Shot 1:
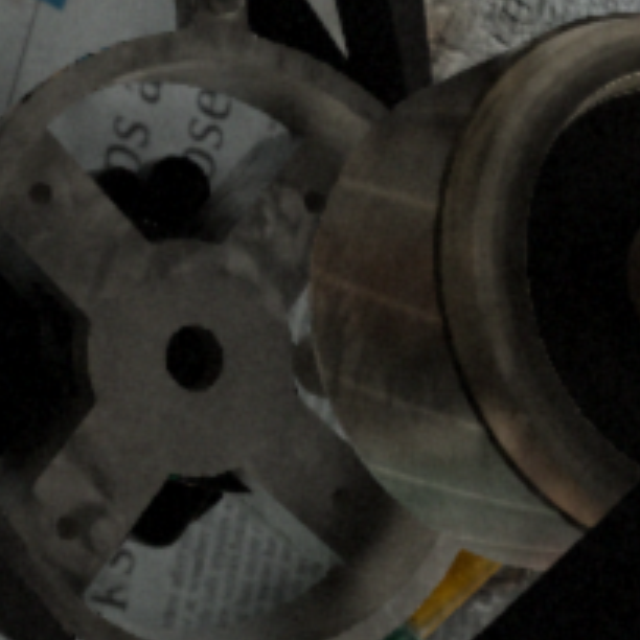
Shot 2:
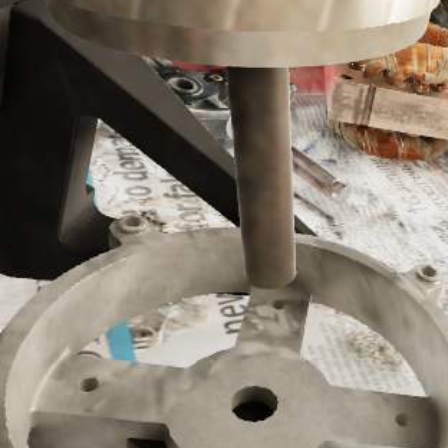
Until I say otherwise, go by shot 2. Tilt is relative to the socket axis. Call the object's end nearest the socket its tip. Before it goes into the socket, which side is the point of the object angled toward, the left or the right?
It's angled toward the right.
